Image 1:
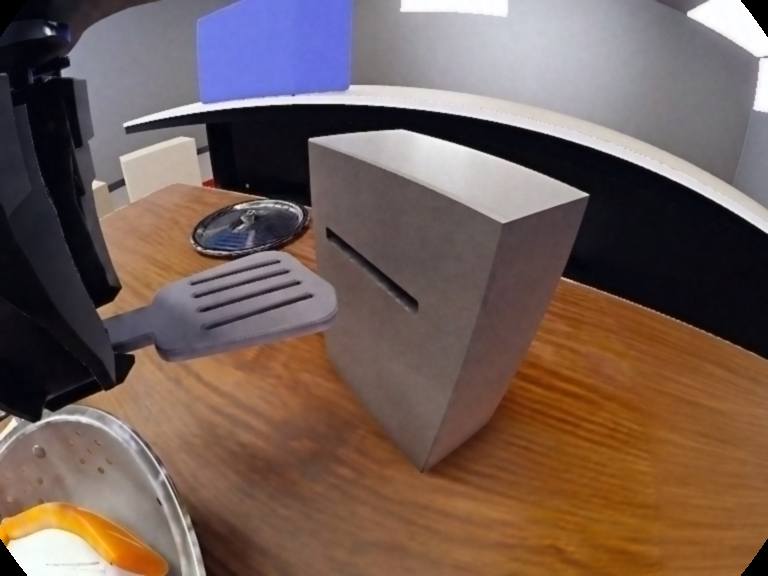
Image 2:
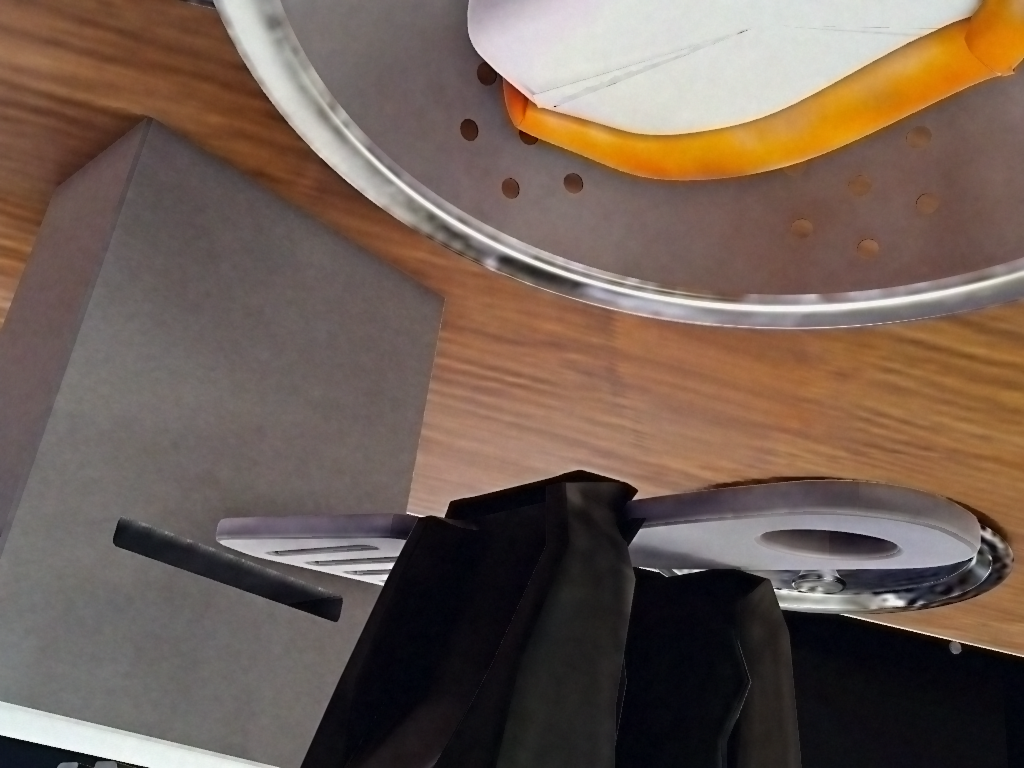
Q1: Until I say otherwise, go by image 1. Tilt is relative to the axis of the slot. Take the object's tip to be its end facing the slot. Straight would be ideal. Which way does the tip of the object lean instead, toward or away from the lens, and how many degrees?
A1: Away from the lens, 4.1°

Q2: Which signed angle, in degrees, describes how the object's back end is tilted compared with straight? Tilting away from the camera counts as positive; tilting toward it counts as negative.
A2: -4.1°

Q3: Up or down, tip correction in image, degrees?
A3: Up 3.9°

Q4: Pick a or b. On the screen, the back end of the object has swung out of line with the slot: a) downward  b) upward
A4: b

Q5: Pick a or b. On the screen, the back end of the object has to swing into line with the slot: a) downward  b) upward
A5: a

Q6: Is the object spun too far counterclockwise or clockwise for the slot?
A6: Counterclockwise

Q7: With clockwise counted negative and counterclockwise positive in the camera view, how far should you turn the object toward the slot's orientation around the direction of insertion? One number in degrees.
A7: -6.0°

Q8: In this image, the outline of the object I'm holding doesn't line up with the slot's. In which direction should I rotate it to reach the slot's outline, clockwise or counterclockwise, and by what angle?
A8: Clockwise, 6.0°.

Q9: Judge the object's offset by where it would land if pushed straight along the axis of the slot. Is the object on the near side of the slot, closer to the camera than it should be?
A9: No

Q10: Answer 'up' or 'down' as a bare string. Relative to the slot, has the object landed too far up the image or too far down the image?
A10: up

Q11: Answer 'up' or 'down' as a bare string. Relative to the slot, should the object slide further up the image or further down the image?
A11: down

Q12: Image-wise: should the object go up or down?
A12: Down

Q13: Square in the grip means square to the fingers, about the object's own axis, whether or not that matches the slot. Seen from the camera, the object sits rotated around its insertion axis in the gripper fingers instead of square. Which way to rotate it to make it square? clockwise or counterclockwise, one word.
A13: clockwise

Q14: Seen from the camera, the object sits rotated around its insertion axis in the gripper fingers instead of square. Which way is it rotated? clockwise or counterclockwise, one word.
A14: counterclockwise

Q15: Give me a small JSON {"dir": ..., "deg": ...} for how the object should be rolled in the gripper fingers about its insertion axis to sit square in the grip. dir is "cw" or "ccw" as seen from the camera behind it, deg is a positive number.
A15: {"dir": "cw", "deg": 9.7}
